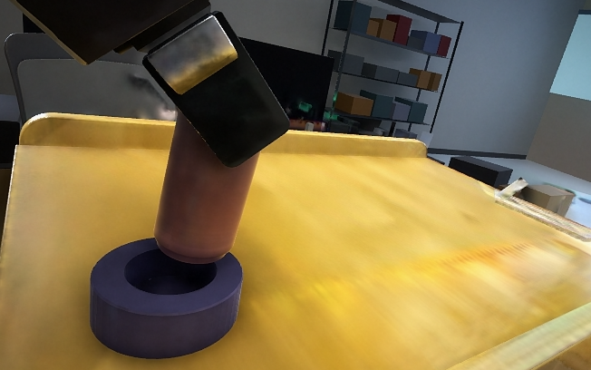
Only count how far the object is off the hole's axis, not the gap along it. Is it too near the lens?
No
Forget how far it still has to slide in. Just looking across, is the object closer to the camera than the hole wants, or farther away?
farther away
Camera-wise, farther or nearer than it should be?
Farther
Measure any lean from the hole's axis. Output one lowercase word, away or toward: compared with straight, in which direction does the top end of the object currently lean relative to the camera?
toward
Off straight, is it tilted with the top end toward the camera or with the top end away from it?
Top toward
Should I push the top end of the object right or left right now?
Left
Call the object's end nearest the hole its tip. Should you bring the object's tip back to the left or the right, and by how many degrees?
The right, 6°
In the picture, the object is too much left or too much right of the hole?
Too much right
